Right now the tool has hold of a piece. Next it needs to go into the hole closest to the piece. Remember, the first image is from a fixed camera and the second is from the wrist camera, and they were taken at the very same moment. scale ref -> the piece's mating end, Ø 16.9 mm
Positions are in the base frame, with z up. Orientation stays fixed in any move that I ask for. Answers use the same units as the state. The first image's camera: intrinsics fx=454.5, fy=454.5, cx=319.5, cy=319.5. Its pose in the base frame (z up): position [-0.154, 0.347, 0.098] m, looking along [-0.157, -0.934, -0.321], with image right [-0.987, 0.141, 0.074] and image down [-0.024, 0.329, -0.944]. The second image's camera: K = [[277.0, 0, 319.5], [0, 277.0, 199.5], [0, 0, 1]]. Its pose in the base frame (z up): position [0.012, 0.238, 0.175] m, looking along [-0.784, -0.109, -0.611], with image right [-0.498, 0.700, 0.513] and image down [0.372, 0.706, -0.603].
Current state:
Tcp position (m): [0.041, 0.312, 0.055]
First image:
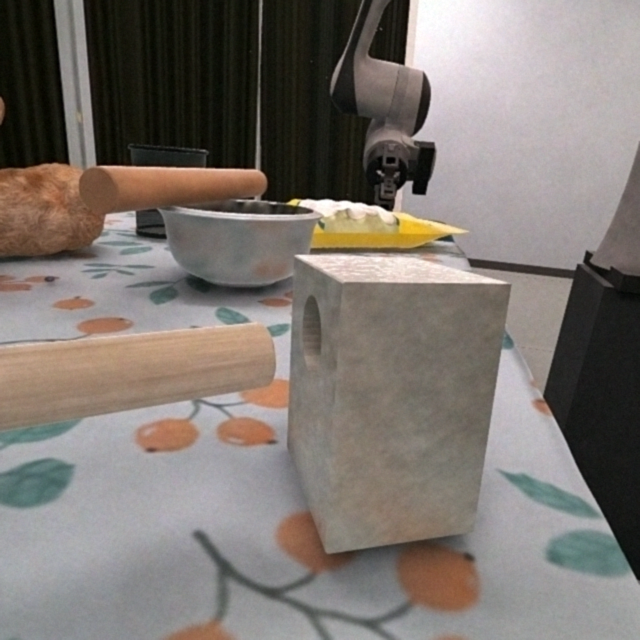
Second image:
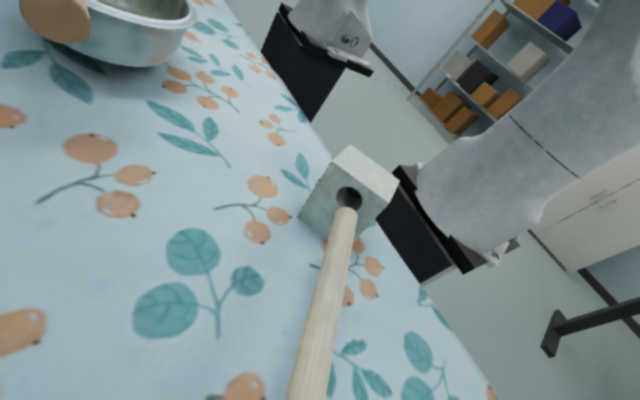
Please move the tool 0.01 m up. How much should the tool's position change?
[0.000, 0.000, 0.010]
